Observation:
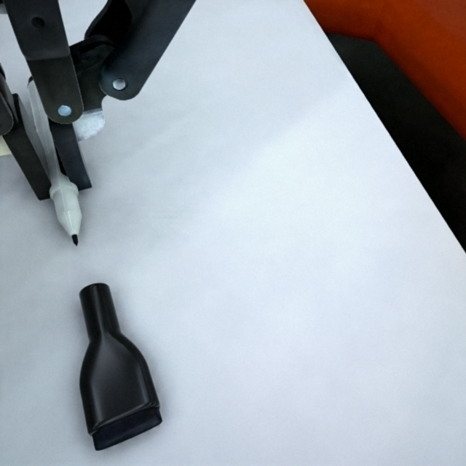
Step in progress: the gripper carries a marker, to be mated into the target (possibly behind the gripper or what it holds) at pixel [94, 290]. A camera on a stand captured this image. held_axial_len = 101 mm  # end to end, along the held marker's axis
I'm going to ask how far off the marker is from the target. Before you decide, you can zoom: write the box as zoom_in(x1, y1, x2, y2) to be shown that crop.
zoom_in(0, 140, 190, 330)
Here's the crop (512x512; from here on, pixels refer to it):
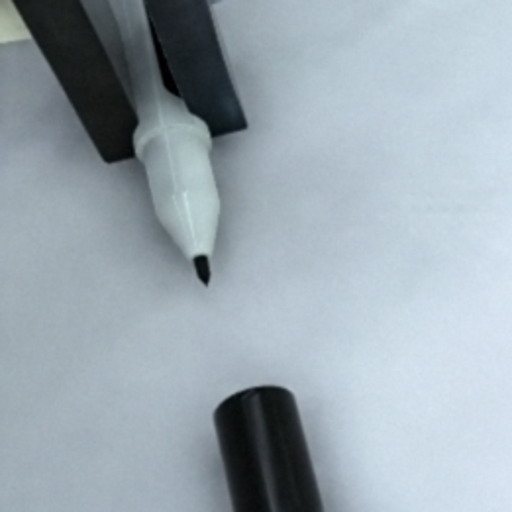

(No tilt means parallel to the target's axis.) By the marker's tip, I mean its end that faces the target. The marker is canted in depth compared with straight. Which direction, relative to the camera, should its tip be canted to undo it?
Toward the camera

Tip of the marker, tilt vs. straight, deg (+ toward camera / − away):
-3°

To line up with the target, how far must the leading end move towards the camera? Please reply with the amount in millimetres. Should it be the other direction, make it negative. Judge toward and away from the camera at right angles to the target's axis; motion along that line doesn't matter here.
3
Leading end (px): (207, 287)
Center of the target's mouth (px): (254, 406)
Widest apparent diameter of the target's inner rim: 74 px
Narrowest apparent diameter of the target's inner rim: 34 px
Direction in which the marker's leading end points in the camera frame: [0.39, 0.80, -0.46]
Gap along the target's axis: 22 mm
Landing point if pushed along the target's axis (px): (238, 422)
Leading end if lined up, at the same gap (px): (221, 271)
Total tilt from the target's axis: 3 deg
